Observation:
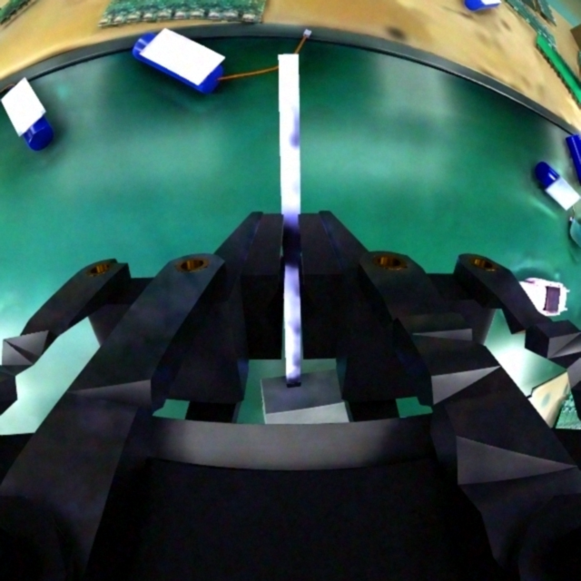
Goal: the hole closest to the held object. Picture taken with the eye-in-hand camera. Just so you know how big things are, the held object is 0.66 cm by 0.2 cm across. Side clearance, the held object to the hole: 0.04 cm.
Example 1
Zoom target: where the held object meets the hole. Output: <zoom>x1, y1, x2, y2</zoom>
<zoom>240, 300, 340, 400</zoom>
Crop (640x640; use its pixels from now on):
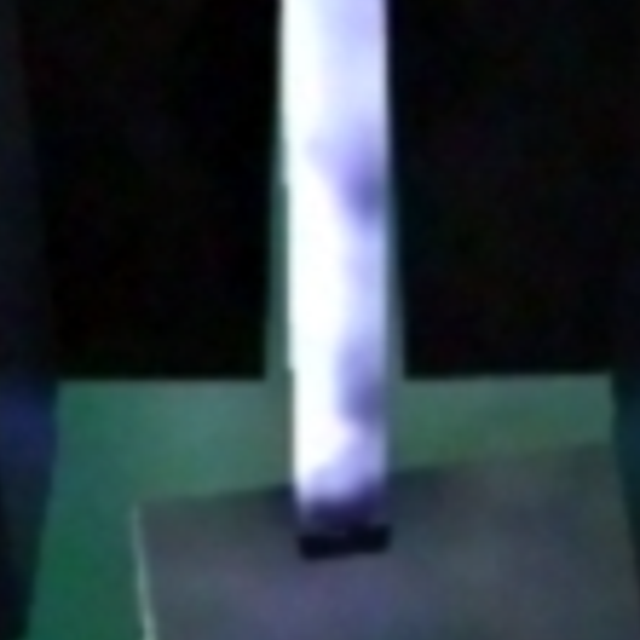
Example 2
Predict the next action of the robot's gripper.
Roll the held object 9.7 degrees anticlockwise, as seen from its tail end. Shift the held object 1.8 mm toward the viewer. Then guide it straight in.
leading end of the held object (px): [340, 512]
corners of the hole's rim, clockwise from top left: [297, 536], [390, 524], [397, 549], [303, 561]
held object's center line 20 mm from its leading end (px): [338, 317]
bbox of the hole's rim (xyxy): [297, 524, 397, 561]
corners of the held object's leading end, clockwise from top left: [298, 504], [382, 503], [383, 521], [298, 522]
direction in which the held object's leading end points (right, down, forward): [0.01, 0.89, 0.46]
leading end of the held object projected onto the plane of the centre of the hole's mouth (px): [340, 526]
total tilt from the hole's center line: 0.6 degrees
